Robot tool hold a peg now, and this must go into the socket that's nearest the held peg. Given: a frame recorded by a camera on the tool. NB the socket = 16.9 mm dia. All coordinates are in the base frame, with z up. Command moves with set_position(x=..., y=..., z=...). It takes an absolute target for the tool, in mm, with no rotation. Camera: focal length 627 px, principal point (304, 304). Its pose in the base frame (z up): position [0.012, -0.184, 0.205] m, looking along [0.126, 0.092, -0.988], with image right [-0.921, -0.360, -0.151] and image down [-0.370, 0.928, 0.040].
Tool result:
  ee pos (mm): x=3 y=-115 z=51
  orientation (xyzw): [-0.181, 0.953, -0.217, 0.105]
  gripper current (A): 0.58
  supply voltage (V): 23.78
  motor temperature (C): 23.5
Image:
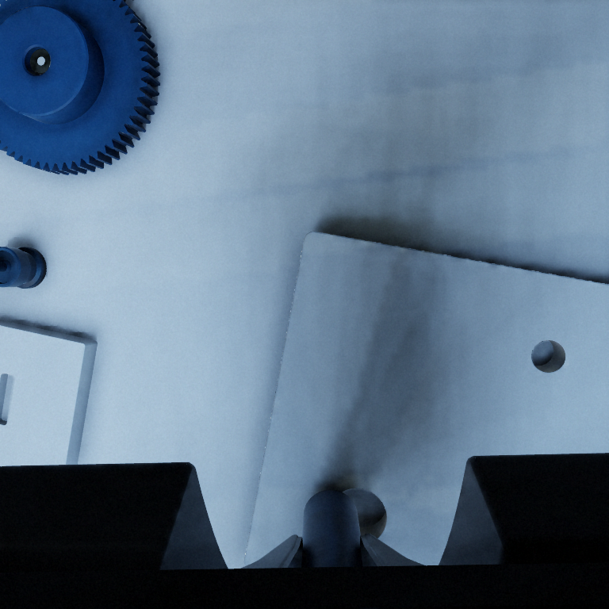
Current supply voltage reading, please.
23.78 V
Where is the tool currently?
x=3 y=-115 z=51
